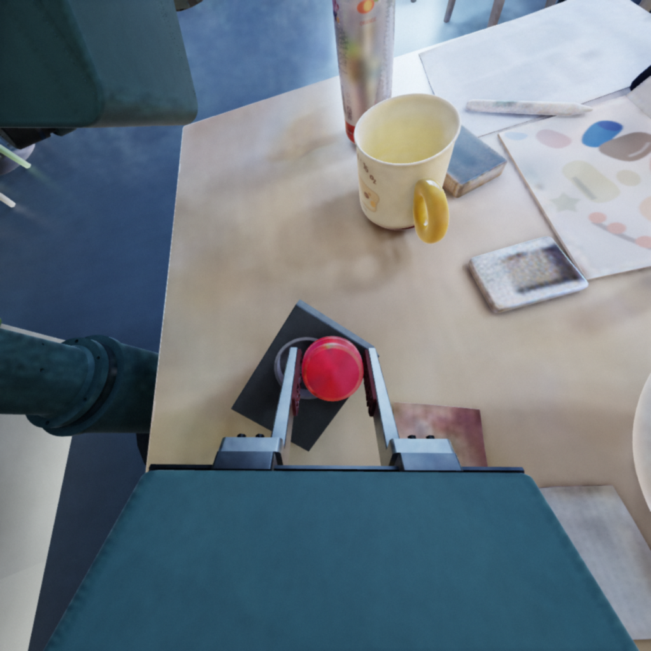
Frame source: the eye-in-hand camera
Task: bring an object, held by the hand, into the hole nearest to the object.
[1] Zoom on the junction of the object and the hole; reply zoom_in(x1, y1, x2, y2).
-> zoom_in(240, 290, 420, 470)
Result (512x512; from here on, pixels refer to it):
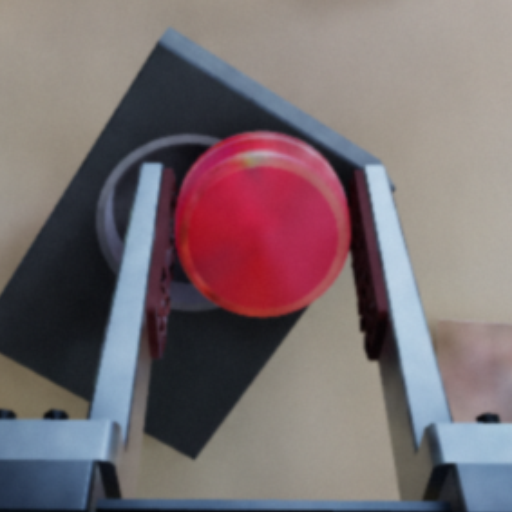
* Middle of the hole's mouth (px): (190, 225)
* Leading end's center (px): (261, 212)
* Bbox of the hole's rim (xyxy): [104, 143, 277, 303]
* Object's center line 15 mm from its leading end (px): (262, 235)
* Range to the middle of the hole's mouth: 18.3 cm
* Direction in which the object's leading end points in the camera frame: [0.01, -0.19, 0.98]
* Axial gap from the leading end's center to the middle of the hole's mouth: 1 mm
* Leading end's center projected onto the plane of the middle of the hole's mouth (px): (261, 211)

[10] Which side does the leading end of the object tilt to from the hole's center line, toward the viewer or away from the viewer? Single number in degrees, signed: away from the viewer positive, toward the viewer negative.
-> 3

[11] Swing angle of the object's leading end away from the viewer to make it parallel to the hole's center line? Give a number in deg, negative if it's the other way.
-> -3

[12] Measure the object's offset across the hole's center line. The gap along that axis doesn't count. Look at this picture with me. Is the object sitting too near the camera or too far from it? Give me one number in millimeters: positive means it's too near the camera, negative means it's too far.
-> +5 mm

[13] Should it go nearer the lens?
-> No

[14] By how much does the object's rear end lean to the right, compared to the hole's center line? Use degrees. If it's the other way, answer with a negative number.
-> 0

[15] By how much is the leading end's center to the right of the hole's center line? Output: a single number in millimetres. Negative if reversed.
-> 17
